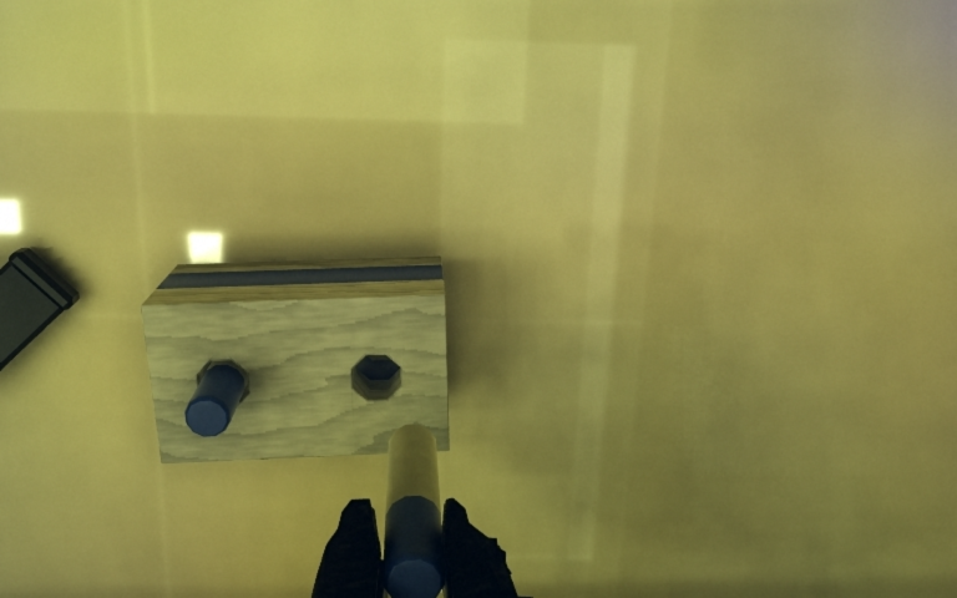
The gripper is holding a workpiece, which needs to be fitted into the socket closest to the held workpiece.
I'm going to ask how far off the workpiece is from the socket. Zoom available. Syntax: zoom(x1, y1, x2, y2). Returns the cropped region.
zoom(290, 300, 570, 580)
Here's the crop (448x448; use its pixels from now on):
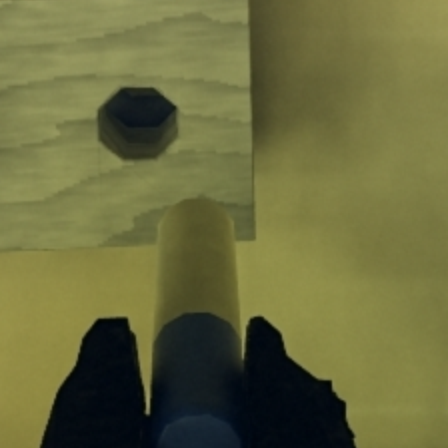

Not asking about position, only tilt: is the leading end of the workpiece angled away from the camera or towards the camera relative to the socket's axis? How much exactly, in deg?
Away, 1°

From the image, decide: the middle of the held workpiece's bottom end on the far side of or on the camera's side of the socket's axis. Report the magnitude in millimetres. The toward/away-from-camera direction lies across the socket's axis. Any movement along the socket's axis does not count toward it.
Far side, 1.6 mm

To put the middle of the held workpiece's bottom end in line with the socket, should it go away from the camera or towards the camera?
Towards

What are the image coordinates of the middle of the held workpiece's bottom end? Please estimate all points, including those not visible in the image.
(196,231)

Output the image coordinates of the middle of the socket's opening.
(138,124)

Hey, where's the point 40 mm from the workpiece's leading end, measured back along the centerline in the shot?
(198,426)

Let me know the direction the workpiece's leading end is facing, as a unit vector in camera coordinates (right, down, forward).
[-0.07, -0.29, 0.95]

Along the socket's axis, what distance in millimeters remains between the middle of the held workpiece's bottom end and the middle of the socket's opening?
27.8 mm

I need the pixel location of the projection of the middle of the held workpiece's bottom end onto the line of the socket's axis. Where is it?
(129,216)

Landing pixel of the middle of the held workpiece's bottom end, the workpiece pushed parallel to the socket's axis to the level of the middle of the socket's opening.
(196,137)
